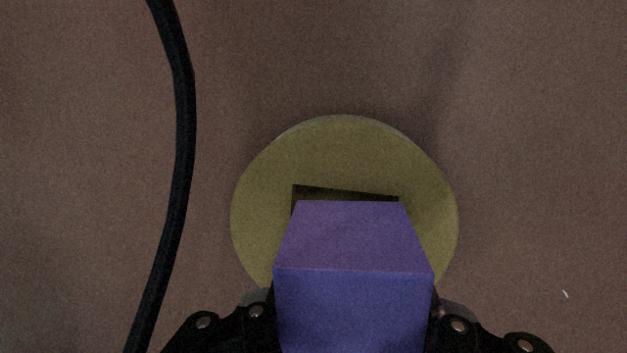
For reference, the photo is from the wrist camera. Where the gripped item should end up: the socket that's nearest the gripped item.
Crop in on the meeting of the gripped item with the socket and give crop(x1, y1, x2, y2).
crop(220, 93, 480, 353)
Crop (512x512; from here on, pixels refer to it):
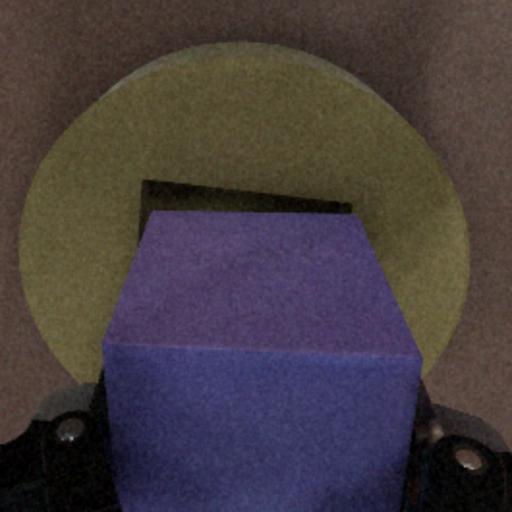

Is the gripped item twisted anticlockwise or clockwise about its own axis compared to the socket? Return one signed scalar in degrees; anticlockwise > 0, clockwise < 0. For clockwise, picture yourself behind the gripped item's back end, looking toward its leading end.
+6.5

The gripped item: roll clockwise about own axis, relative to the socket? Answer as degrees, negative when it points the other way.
-6.5

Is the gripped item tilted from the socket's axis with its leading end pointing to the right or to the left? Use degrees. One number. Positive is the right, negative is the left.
+0.2

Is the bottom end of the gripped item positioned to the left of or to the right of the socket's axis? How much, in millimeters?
Right, 5.6 mm

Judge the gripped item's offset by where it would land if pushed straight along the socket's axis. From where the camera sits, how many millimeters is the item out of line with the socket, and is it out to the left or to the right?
5.6 mm, to the right
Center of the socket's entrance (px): (233, 282)
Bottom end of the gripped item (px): (251, 299)
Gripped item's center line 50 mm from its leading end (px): (253, 428)
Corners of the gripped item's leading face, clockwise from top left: (151, 209), (358, 212), (342, 381), (160, 372)
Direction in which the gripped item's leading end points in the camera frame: [0.11, -0.35, 0.93]
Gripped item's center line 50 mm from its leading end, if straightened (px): (254, 428)
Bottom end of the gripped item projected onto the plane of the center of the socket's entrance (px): (250, 283)
